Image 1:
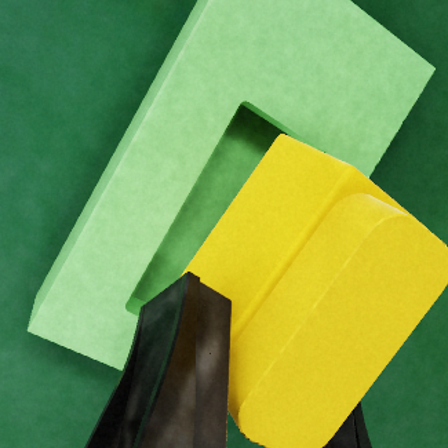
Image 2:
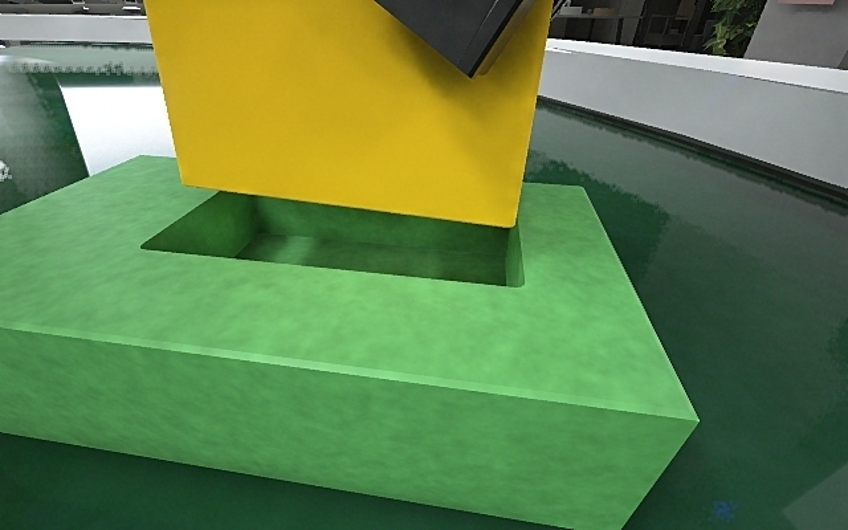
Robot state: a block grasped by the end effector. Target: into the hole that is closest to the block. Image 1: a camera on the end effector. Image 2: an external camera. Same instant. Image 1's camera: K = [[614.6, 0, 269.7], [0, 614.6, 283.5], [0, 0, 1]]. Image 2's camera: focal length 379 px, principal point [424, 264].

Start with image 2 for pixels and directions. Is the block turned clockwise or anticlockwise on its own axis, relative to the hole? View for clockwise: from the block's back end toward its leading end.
Clockwise

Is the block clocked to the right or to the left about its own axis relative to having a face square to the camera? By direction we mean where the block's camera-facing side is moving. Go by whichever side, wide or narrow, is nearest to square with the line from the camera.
Left

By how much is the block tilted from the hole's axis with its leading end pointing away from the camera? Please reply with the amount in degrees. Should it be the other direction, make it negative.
-8.7

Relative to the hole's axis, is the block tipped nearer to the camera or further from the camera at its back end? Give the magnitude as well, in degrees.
8.7° further

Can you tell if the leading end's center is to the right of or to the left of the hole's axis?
Right

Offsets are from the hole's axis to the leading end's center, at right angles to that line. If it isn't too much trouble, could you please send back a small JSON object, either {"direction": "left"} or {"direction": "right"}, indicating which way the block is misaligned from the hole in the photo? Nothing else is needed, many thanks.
{"direction": "right"}

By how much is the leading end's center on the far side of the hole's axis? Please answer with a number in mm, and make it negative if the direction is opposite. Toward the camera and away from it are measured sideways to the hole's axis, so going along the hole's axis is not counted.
+5.7

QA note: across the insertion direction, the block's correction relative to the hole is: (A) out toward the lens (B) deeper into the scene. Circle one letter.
A

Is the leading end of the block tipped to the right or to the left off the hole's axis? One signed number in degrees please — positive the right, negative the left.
-4.2

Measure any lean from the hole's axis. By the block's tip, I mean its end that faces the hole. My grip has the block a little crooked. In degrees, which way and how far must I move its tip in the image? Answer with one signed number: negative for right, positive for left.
-4.2°

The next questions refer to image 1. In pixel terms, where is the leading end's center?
[255, 254]

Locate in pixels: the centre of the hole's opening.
[235, 236]

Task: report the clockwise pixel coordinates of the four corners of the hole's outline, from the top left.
[243, 98], [345, 165], [228, 357], [122, 309]

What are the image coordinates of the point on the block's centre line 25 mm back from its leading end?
[291, 288]

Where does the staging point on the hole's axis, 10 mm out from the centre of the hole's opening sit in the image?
[243, 245]

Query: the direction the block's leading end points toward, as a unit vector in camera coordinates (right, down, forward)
[-0.39, -0.39, 0.83]

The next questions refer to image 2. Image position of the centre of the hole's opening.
[351, 218]

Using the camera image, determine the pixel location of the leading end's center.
[364, 186]

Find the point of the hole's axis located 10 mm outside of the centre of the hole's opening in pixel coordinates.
[346, 171]

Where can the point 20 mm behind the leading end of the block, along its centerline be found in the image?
[363, 82]

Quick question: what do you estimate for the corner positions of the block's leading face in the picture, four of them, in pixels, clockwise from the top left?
[178, 185], [272, 159], [515, 186], [514, 229]

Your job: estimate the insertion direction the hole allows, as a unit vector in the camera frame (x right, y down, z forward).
[-0.02, 0.82, 0.57]

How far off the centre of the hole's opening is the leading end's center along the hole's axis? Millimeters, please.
4.4 mm

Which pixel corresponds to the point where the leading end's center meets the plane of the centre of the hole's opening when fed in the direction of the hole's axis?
[365, 205]

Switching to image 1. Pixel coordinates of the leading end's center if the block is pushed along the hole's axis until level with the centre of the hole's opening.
[251, 250]
